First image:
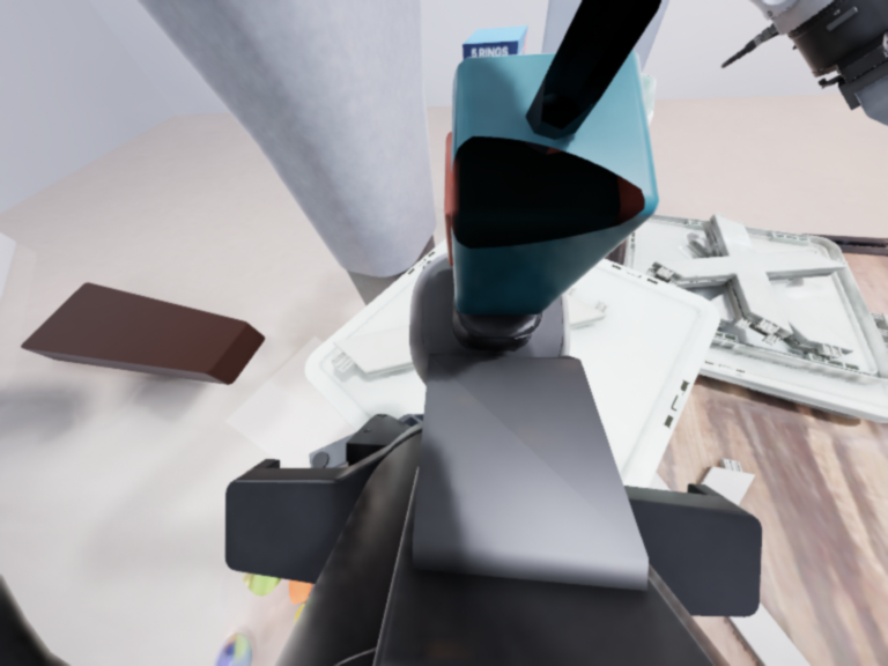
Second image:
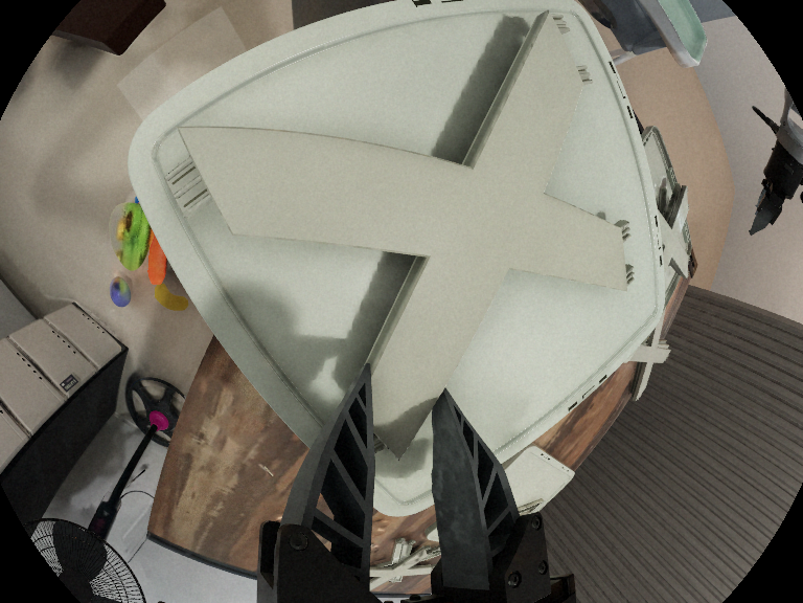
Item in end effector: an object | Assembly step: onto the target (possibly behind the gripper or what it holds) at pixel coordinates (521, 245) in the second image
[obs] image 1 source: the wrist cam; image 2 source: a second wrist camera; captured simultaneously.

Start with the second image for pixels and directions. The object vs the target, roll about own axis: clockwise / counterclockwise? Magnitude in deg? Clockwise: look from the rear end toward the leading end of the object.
0°

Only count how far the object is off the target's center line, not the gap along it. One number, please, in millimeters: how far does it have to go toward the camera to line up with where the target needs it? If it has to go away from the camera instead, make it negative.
-28 mm

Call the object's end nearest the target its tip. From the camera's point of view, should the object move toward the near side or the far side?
Toward the far side.

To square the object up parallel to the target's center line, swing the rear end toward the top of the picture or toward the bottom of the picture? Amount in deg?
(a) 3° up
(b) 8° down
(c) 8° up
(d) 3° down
a

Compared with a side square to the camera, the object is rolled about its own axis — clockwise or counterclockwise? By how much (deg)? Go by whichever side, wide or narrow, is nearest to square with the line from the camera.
counterclockwise, 31°

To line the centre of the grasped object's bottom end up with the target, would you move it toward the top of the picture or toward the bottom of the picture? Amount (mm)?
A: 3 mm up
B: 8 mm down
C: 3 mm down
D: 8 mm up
B
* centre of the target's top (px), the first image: (505, 336)
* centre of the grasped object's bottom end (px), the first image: (469, 333)
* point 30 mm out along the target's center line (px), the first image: (509, 314)
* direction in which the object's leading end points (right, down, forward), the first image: [0.05, 0.51, 0.86]
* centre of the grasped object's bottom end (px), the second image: (479, 218)
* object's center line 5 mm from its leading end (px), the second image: (486, 219)
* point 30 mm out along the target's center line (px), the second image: (570, 254)
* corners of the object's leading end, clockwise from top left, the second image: (160, 151), (550, 16), (625, 279), (374, 459)
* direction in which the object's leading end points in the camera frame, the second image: [-0.30, -0.31, 0.90]
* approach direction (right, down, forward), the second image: [-0.27, -0.26, 0.93]
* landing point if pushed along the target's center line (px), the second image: (468, 218)
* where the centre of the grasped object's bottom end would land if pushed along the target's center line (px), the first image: (469, 339)

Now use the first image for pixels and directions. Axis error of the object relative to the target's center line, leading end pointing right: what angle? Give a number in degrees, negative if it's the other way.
-3

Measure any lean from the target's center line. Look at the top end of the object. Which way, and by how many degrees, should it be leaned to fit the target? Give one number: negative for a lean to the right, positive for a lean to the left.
+3°

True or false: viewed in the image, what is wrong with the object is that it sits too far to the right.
False
